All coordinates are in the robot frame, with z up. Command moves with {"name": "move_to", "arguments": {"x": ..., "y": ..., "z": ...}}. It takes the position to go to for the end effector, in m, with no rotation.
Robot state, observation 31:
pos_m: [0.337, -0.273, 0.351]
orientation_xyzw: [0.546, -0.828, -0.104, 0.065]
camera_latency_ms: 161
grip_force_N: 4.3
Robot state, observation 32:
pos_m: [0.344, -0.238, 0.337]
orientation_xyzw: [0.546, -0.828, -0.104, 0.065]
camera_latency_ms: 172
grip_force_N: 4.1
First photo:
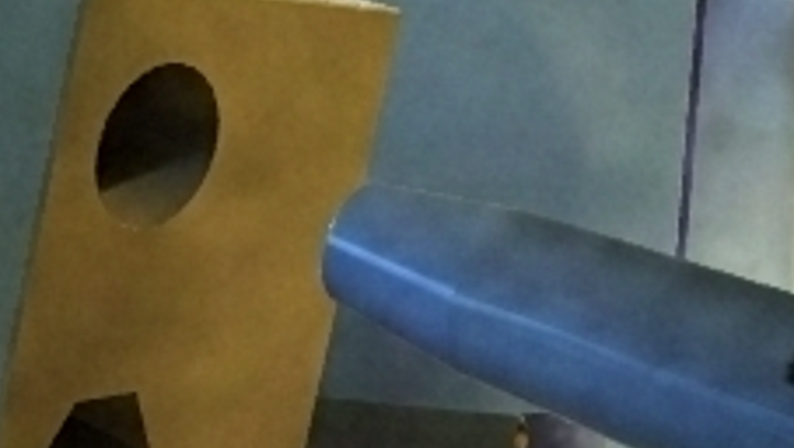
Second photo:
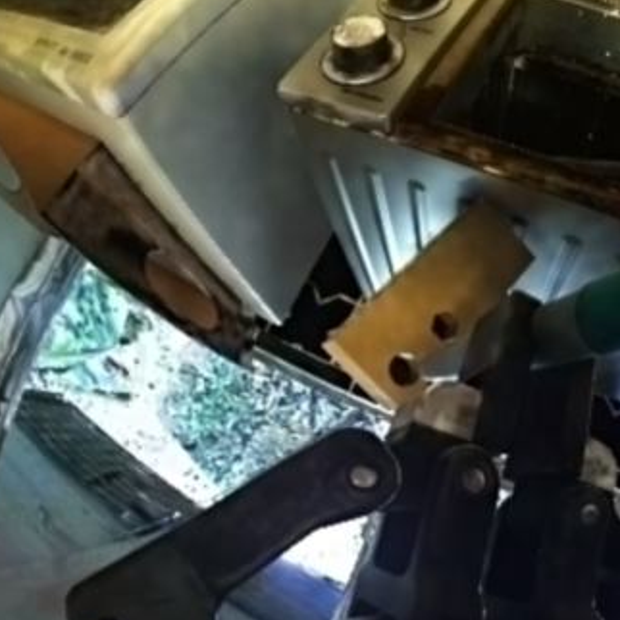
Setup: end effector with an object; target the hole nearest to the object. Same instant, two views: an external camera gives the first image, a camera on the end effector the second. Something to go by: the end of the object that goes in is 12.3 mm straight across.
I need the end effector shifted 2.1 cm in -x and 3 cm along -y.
{"name": "move_to", "arguments": {"x": 0.323, "y": -0.268, "z": 0.337}}

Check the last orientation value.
[0.546, -0.828, -0.104, 0.065]
